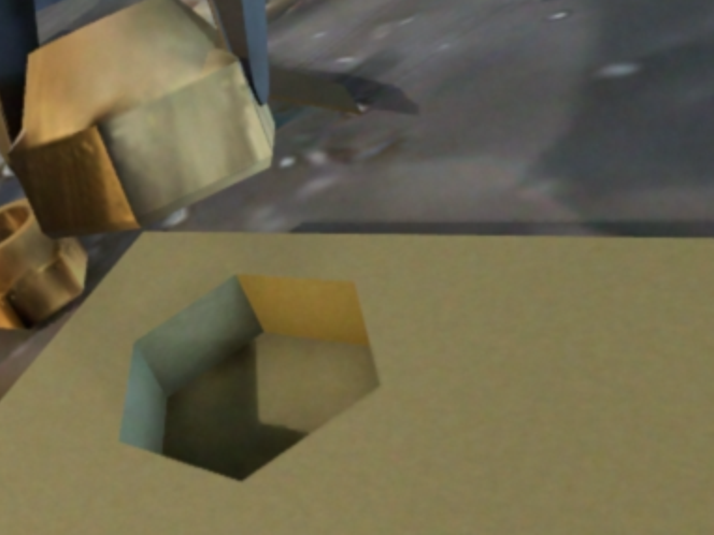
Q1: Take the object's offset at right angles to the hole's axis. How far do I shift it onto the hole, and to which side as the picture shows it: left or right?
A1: 1.6 mm to the left

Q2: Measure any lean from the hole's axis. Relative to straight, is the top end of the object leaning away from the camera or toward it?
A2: It leans 14 degrees away from the camera.

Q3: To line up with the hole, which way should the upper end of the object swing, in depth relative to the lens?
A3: Toward the lens

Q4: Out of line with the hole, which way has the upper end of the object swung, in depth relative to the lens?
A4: Away from the lens

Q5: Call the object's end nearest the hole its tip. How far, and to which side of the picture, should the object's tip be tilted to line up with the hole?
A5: 5° to the right

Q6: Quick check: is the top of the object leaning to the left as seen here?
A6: No.

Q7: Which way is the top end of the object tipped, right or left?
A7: It's tipped right.

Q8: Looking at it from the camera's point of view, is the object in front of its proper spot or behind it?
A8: behind

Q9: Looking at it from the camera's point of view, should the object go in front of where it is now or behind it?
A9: front
